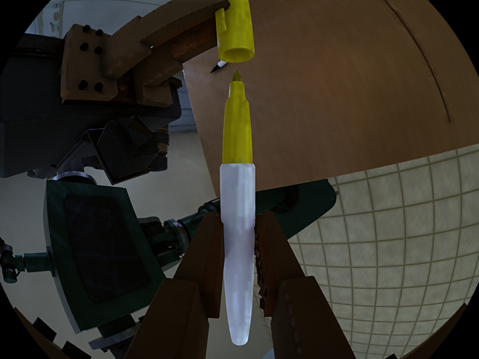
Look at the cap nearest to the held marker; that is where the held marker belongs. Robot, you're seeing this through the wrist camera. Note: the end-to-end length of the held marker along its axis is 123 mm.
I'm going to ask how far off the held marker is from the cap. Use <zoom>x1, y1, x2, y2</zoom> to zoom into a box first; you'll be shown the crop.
<zoom>180, 10, 310, 140</zoom>
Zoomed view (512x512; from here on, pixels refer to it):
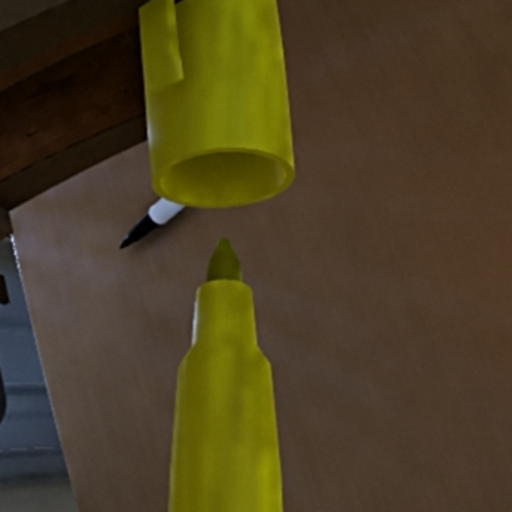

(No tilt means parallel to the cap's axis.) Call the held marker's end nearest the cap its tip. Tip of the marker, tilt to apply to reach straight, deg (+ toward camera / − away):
10°

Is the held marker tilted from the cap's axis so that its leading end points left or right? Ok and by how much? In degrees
right, 3°

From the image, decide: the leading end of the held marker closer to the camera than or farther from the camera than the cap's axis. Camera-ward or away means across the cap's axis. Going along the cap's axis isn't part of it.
farther

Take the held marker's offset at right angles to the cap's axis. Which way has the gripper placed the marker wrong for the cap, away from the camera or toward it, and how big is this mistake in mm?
Away from the camera, 4.3 mm.
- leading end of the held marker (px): (223, 240)
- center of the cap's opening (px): (223, 180)
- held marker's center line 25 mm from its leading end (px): (225, 483)
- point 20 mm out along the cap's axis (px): (238, 379)
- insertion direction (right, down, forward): [-0.07, -0.97, -0.22]
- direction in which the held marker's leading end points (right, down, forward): [-0.01, -1.00, -0.04]
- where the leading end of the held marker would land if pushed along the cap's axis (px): (220, 198)
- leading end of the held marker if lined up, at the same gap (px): (226, 223)
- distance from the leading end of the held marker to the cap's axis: 0.0043 m
